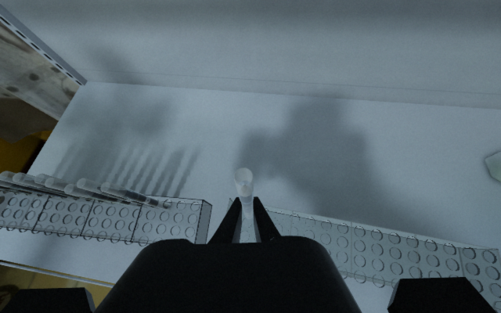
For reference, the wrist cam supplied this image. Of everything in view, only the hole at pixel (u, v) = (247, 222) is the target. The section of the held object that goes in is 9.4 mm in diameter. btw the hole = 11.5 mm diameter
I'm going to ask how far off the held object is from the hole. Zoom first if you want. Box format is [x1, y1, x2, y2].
[210, 180, 310, 280]
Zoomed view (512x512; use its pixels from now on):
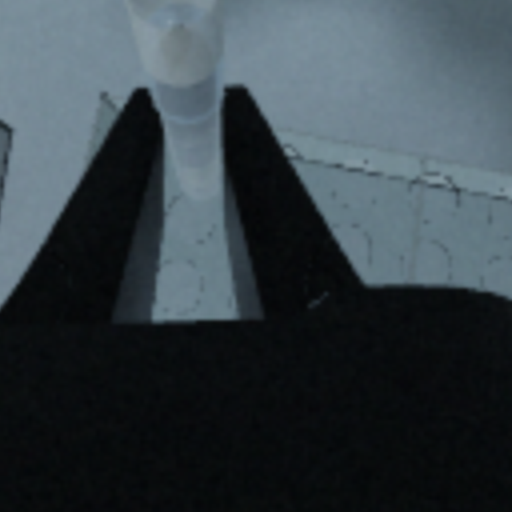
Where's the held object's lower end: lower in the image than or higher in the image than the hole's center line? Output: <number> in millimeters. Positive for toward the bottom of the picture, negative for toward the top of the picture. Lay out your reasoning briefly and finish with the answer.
Leading end at [201, 177], hole at [190, 218]
Gap along the axis ≈ 28.2 mm
Pushed straight in, it lands at [212, 191]
Its miss has a component of 27.0 px toward the top of the picture
Scale that way ≈ 4.33 px/mm
Offset = 27.0 / 4.33 = 6.2 mm
So: -6.2
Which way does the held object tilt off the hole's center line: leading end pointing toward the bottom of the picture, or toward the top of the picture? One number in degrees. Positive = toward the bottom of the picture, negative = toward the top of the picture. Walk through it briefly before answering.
Leading end at [201, 177]
50 mm back along its center line: [194, 135]
If it were straight, that would be at [173, 144]
The difference has a component of 9.3 px toward the top of the picture
At about 5.98 px/mm, that's 9.3 / 5.98 = 1.6 mm
Its rear end leans asin(1.6 / 50) = 2° that way, so its leading end points toward the bottom of the picture
So: 2
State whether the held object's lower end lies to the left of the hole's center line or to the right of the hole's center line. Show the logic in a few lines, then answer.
Leading end at [201, 177], hole at [190, 218]
Gap along the axis ≈ 28.2 mm
Pushed straight in, it lands at [212, 191]
Its miss has a component of 21.4 px to the right
Scale that way ≈ 4.11 px/mm
Offset = 21.4 / 4.11 = 5.2 mm
So: right
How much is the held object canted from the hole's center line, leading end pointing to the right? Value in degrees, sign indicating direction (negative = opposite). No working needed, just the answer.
-4
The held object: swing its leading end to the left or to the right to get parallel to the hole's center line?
right
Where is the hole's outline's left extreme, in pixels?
[166, 218]
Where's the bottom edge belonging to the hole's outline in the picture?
[190, 244]
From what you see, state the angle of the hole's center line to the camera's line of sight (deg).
7°
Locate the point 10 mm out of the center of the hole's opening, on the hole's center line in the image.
[186, 214]
